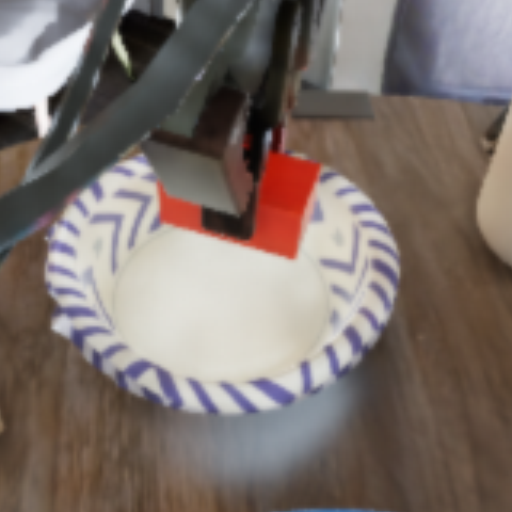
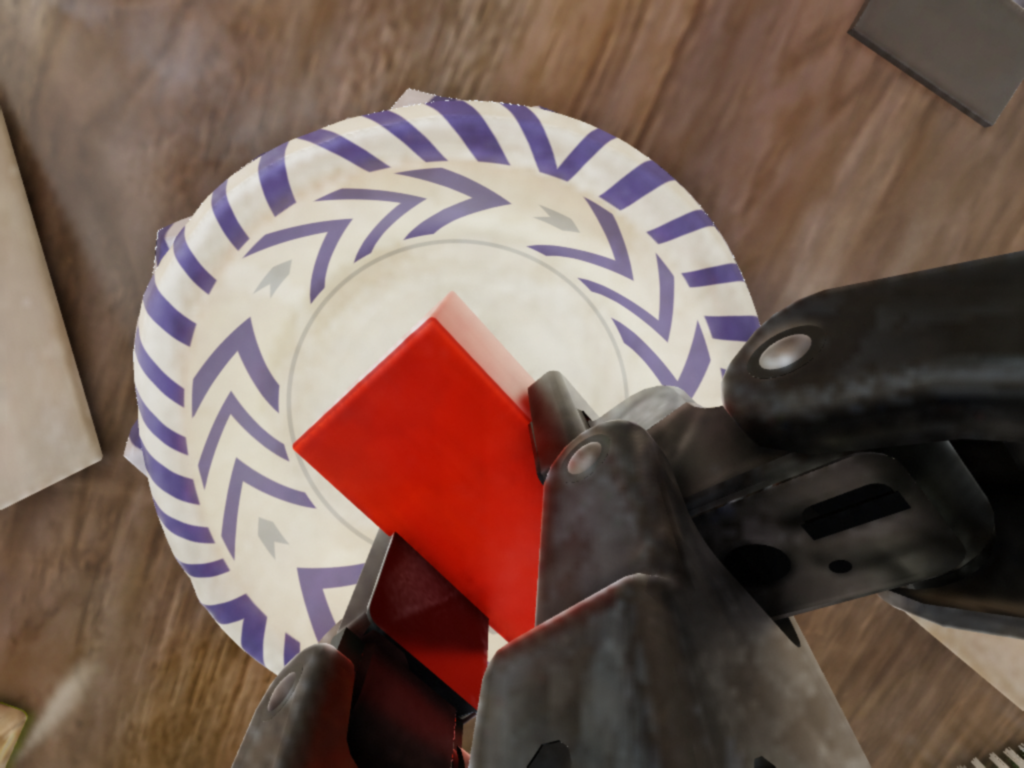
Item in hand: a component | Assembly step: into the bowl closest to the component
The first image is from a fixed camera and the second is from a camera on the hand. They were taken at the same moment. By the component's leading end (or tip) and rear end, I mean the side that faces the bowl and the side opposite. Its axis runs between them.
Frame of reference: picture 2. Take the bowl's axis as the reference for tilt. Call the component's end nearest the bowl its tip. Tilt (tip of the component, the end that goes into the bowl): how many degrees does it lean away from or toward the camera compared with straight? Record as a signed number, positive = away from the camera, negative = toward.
-3.9°

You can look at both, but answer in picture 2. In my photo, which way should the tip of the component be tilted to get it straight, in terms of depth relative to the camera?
Away from the camera

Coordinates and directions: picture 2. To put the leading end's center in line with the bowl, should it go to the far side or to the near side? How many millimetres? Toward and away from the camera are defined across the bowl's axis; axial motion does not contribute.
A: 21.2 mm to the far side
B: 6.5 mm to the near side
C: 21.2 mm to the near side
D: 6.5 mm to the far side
D

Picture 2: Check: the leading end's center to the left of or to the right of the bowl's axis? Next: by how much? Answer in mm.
8.2 mm right

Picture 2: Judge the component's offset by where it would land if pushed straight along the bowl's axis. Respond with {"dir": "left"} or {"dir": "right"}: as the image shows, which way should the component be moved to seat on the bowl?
{"dir": "left"}

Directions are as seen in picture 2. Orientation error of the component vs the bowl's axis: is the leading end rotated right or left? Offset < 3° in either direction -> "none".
none
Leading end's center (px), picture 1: (237, 216)
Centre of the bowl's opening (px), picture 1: (226, 249)
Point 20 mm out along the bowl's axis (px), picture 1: (227, 216)
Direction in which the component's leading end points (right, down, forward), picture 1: [-0.05, 0.63, 0.77]
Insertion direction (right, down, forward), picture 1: [-0.04, 0.69, 0.73]
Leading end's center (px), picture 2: (500, 443)
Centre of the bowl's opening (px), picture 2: (463, 454)
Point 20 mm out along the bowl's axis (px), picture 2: (458, 491)
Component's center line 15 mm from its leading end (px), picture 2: (501, 477)
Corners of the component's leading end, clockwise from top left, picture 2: (346, 387), (452, 288), (642, 495), (540, 573)
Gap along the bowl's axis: 10.3 mm
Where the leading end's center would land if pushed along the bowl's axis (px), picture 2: (499, 428)
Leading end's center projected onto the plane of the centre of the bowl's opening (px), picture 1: (236, 233)

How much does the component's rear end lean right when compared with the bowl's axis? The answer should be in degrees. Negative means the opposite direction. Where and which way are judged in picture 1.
+0.9

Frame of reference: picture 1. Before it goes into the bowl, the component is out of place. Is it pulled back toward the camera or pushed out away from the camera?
Pushed out

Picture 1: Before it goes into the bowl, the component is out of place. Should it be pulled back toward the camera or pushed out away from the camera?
Pulled back
